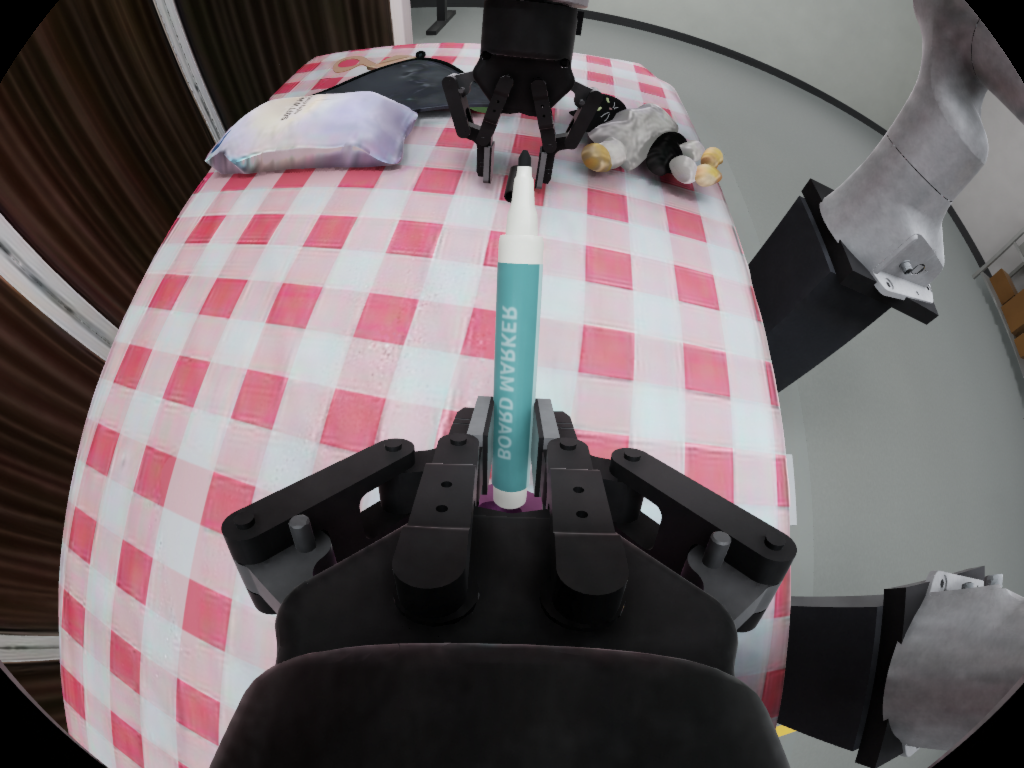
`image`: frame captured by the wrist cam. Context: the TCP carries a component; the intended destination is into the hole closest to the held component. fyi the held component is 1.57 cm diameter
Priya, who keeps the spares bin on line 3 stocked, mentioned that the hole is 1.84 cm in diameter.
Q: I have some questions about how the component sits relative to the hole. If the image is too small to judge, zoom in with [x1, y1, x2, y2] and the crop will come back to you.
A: [400, 380, 610, 590]
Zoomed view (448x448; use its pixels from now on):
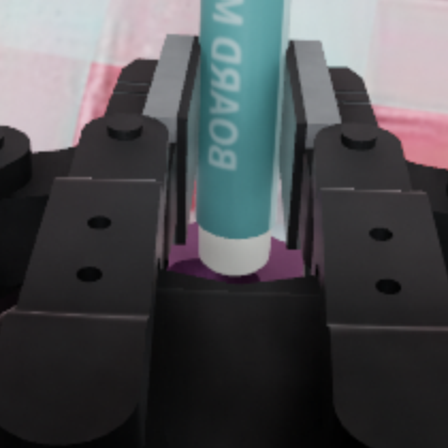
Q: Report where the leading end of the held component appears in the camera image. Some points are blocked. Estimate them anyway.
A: (233, 257)
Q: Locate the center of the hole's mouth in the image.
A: (214, 276)
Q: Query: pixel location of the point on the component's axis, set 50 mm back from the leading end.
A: (244, 21)
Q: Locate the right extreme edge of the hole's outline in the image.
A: (260, 282)
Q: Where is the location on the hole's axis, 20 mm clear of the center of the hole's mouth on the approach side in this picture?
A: (226, 181)
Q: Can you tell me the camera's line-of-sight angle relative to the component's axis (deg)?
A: 54°
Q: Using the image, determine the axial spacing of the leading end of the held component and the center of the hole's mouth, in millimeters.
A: 3.4 mm
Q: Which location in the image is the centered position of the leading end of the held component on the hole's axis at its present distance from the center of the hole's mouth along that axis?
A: (216, 260)
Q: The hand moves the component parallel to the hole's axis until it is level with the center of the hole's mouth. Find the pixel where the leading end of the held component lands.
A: (231, 273)
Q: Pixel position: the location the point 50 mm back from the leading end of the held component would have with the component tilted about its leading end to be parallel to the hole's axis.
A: (265, 8)
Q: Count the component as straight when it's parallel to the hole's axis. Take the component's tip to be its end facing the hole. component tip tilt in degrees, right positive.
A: 4
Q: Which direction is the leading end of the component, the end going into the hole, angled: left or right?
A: right
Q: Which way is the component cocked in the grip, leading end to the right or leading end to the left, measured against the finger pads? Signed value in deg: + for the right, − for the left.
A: 0
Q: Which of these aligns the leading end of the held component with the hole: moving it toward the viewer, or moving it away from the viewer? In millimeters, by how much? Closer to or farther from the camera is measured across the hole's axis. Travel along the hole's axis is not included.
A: toward, 2.8 mm
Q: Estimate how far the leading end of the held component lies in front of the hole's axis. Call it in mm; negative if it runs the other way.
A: -2.8
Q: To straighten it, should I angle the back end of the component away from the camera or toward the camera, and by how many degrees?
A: Away from the camera, 14 degrees
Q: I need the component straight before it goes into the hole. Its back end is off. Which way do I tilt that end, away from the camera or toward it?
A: Away from the camera.
